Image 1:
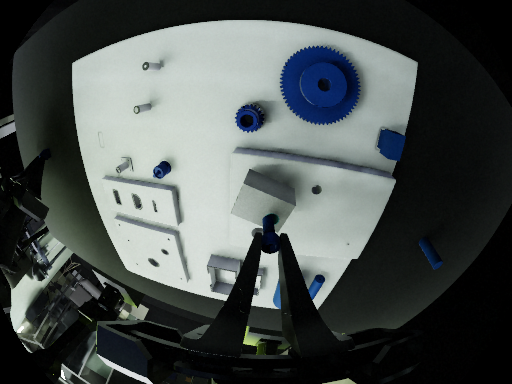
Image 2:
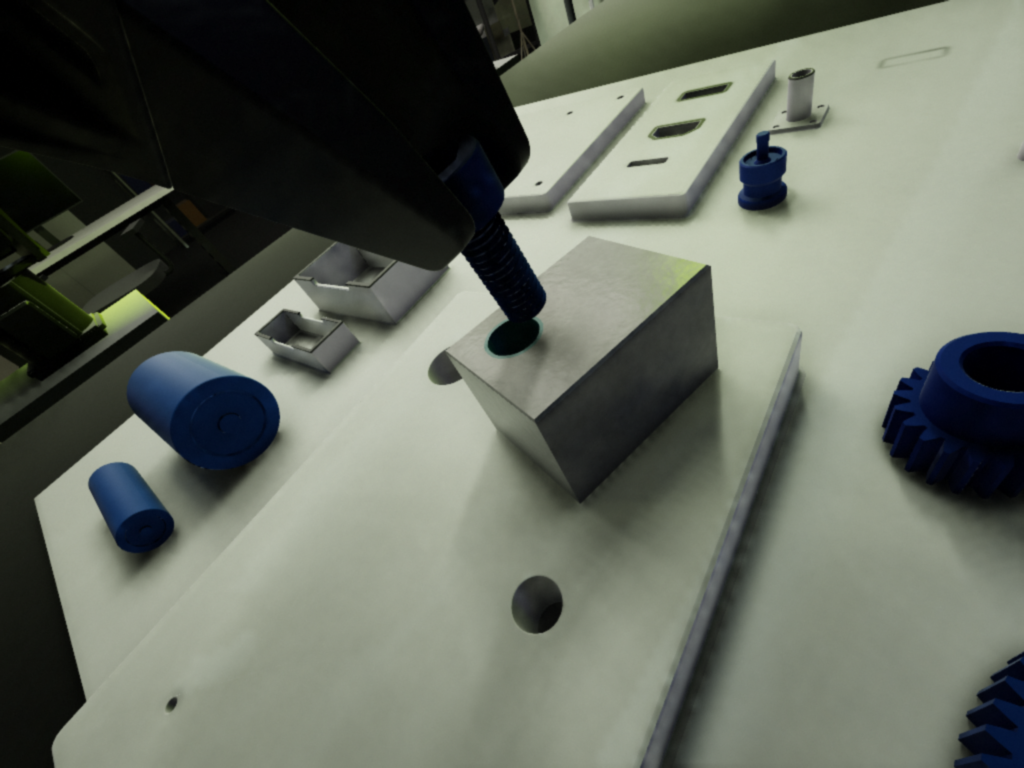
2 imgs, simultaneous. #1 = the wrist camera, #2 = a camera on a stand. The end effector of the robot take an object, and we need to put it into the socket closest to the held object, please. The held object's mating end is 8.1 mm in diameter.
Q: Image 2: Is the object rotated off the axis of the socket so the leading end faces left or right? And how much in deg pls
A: right, 7°
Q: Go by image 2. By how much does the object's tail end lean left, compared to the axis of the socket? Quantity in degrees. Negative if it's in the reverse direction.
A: 7
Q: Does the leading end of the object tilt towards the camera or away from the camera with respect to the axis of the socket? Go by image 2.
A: away
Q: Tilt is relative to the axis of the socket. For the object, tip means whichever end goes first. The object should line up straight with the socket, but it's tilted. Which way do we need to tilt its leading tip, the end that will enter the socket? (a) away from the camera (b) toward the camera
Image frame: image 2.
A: b
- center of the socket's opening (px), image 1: (271, 219)
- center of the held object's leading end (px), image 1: (267, 219)
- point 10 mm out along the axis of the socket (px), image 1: (270, 227)
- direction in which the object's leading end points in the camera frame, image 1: [-0.02, -0.52, 0.85]
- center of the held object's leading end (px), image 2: (527, 306)
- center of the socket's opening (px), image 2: (513, 335)
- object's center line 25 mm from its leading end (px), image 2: (449, 186)
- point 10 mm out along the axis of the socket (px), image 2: (492, 293)
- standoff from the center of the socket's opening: 4.9 mm
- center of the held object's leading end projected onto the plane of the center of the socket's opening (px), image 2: (536, 326)
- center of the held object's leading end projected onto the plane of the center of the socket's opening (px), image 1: (268, 215)
